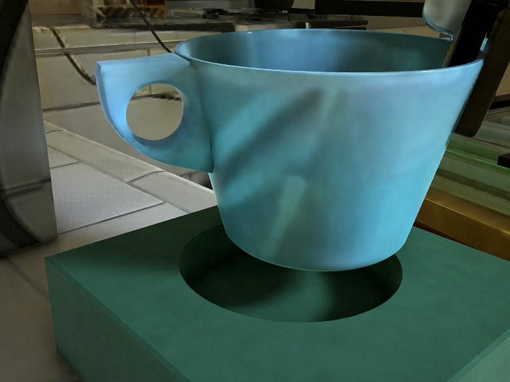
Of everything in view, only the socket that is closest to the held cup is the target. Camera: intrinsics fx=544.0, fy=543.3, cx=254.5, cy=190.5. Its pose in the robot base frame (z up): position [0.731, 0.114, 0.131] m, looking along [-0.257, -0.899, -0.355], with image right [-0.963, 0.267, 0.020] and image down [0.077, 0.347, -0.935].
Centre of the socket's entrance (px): [289, 258]
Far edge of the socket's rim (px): [293, 215]
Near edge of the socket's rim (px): [283, 321]
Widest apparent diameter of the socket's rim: 224 px
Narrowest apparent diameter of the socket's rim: 106 px
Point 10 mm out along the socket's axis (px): [290, 233]
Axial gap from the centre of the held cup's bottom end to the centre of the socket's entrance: 6.8 mm
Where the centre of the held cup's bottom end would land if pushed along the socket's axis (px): [312, 243]
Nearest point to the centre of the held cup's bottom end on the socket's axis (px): [290, 241]
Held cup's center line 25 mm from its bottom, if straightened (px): [318, 162]

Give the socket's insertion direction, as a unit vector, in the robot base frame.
[0.00, 0.00, -1.00]

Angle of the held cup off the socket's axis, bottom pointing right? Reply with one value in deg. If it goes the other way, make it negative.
0

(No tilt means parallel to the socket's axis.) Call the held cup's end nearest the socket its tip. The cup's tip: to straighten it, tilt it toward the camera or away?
Toward, by 2°.

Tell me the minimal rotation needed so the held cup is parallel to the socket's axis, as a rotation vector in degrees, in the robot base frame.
[2, -1, 0]

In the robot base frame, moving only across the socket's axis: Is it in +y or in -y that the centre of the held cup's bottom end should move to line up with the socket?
+y

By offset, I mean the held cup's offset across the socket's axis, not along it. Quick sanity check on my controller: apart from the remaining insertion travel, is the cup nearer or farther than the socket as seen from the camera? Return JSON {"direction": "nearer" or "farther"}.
{"direction": "farther"}

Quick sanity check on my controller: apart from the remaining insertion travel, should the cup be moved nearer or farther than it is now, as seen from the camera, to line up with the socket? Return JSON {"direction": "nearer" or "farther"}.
{"direction": "nearer"}

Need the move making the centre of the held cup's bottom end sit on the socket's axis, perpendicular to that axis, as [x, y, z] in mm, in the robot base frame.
[12.5, 9.6, 0.0]
